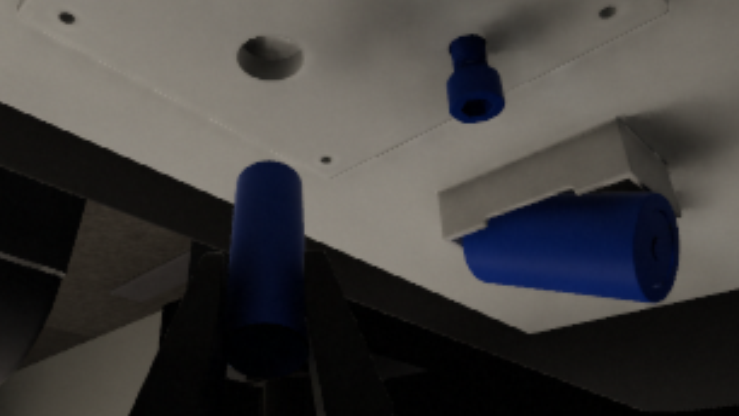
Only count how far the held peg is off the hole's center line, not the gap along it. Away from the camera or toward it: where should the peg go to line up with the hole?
Toward it
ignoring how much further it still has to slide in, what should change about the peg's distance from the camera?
make it closer
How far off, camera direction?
7.7 mm too far from the camera.
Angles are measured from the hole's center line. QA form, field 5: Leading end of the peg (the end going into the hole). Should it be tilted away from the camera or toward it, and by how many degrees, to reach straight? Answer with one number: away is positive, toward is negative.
-22°
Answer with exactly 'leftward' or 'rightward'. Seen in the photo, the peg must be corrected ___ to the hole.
leftward
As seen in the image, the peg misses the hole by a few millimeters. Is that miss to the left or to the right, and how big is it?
To the right, 1.1 mm
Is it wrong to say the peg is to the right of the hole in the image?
No
